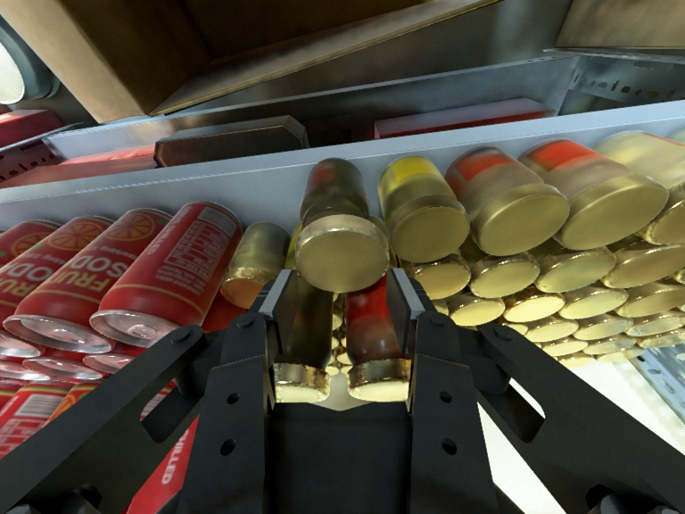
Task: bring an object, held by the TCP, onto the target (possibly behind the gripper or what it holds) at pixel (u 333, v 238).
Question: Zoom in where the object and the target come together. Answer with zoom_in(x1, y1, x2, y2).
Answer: zoom_in(290, 120, 470, 300)
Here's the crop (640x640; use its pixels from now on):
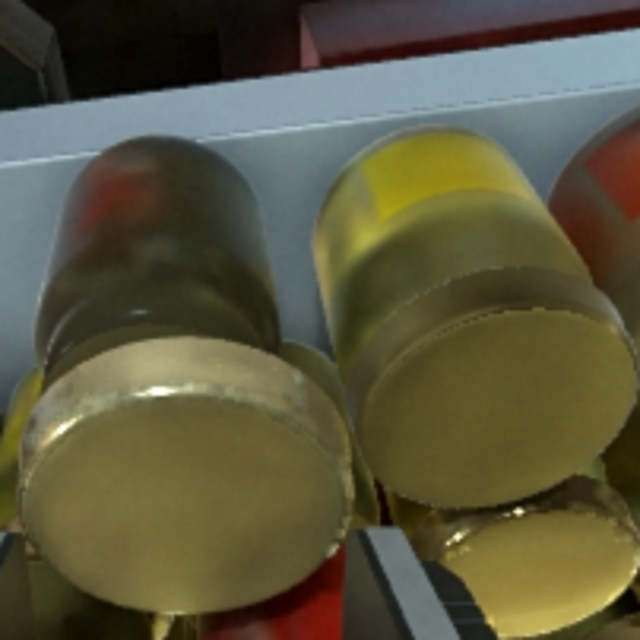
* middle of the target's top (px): [155, 422]
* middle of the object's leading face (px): [184, 470]
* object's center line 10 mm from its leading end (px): [185, 518]
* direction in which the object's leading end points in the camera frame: [-0.01, -0.72, 0.70]
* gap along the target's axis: 22.5 mm
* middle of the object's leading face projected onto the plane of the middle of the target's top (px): [184, 381]
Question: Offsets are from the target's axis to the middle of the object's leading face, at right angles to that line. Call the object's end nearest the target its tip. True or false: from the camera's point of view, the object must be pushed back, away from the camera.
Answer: True
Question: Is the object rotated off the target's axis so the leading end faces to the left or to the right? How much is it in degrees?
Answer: 0°
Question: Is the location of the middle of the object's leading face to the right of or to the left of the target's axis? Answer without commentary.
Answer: right
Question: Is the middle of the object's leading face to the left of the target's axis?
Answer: no
